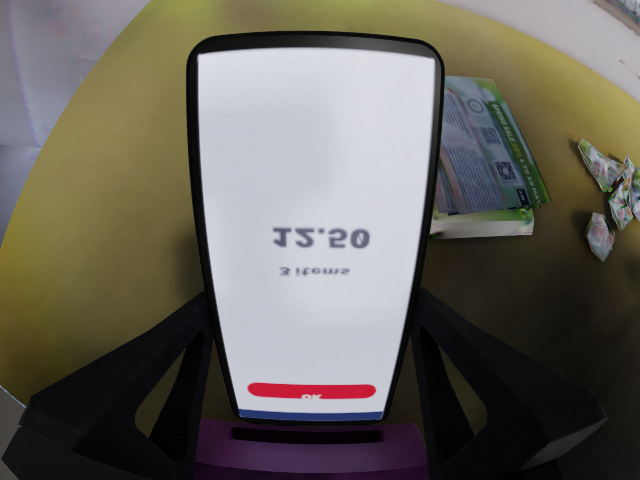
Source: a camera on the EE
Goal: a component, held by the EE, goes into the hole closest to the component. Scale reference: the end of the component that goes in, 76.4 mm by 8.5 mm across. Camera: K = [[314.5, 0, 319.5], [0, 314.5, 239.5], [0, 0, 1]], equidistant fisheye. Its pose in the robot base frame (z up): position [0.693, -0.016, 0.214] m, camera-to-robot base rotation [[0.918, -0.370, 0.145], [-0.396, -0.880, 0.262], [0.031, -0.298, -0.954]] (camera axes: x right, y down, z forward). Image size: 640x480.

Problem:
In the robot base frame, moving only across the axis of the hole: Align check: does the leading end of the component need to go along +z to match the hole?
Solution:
Yes

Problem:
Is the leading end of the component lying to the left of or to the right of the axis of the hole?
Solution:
Right

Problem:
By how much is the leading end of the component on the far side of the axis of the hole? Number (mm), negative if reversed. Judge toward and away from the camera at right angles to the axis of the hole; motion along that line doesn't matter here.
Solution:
6

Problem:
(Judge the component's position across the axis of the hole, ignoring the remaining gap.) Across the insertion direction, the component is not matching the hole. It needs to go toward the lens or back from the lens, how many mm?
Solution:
Toward the lens, 6 mm.

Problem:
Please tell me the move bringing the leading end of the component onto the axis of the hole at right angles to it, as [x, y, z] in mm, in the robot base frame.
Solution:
[-2.6, -1.6, 5.4]

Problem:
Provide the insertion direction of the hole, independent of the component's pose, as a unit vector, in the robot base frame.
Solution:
[-0.37, -0.83, -0.42]

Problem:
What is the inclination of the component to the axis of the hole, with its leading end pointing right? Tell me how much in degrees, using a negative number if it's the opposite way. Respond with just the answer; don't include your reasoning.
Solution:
1

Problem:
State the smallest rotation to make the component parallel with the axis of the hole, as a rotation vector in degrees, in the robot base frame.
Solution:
[-13, 6, 0]

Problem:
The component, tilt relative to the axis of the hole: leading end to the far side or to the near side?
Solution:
Far side

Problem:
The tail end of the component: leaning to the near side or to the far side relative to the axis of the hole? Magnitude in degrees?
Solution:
15 degrees to the near side

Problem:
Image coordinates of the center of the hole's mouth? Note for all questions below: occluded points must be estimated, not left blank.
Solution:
(306, 437)

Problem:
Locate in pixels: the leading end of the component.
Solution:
(310, 420)

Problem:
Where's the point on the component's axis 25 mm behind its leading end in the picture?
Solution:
(310, 389)

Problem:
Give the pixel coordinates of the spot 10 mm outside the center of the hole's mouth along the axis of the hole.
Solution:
(306, 423)

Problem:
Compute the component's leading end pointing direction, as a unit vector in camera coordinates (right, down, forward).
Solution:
[-0.02, 0.92, 0.38]

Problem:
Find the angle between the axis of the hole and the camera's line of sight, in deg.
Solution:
46

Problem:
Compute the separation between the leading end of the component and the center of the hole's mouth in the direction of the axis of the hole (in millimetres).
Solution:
7

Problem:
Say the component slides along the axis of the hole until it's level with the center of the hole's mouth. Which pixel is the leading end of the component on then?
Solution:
(310, 430)
